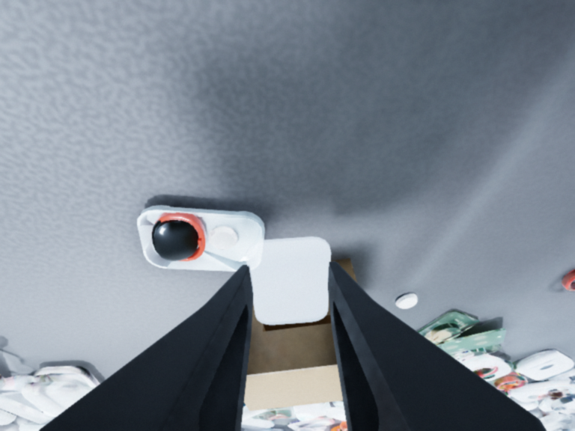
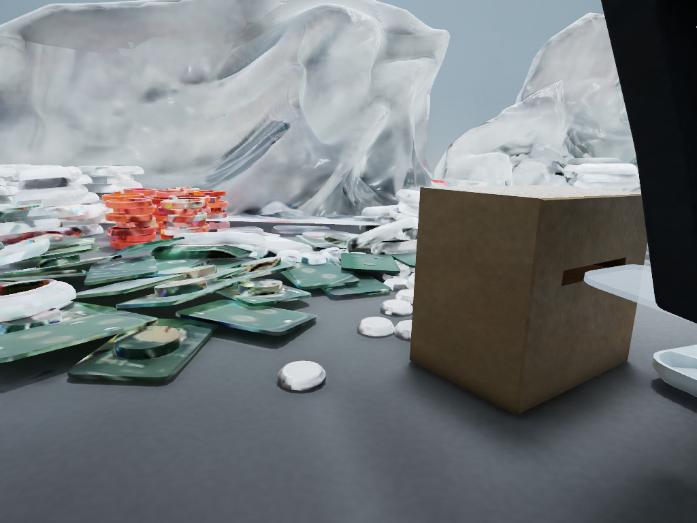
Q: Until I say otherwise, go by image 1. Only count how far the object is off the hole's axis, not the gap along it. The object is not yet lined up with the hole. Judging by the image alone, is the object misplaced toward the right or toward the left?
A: Toward the left
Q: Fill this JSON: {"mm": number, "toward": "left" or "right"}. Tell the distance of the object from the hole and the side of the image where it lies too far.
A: {"mm": 3.3, "toward": "left"}
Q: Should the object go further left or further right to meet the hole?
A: right
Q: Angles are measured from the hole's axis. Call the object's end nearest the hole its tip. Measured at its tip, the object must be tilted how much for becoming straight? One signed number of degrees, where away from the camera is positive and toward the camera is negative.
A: +5°
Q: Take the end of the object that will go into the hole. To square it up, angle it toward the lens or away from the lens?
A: Away from the lens
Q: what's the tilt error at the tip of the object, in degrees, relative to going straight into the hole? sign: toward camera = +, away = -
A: +5°
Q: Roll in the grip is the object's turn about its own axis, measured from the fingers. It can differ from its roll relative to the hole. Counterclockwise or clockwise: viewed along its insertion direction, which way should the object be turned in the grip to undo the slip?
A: It should be turned clockwise in the grip.
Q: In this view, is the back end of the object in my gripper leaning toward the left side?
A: No
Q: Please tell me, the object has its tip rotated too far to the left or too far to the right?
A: Too far to the left.
